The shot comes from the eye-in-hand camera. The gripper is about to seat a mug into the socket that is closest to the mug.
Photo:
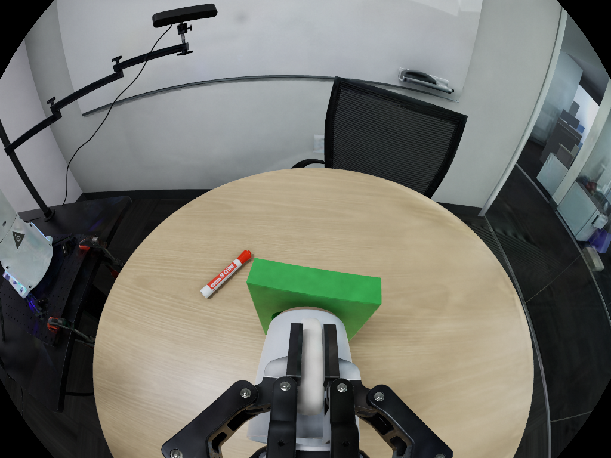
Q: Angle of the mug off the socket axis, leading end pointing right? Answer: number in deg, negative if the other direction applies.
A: -6
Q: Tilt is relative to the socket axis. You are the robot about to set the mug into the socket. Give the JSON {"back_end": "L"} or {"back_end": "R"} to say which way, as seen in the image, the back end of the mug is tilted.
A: {"back_end": "R"}
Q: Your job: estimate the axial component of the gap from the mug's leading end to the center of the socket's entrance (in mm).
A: 12.2
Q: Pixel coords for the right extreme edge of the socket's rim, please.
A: (339, 329)
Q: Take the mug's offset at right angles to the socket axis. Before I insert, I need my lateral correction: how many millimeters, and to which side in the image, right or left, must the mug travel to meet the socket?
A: 2.1 mm, left
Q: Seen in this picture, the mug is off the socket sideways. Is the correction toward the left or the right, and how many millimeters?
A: Toward the left, 2.1 mm
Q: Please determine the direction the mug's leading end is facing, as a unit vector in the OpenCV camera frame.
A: [0.03, -0.53, 0.85]
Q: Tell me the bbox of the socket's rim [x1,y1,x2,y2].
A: [271, 311, 340, 334]
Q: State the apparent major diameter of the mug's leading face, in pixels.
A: 66
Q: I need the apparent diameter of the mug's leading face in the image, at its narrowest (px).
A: 37
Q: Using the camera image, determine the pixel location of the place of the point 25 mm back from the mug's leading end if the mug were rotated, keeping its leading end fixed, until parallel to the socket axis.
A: (303, 348)
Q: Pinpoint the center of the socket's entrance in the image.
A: (305, 324)
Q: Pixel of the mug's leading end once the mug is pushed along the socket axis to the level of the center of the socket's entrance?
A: (308, 316)
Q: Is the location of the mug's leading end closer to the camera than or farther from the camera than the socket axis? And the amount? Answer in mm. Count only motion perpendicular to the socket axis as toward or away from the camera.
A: Hard to tell from this view: probably between 42.0 mm closer and 25.0 mm closer. A closer look or another angle would help.
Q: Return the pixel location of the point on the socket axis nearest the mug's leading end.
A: (303, 333)
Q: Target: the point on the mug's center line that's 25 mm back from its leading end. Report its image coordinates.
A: (306, 346)
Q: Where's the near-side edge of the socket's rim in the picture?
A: (307, 312)
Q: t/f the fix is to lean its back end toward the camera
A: false
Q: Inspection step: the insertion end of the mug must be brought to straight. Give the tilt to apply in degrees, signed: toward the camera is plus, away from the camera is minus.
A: 17°
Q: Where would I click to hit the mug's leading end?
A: (307, 326)
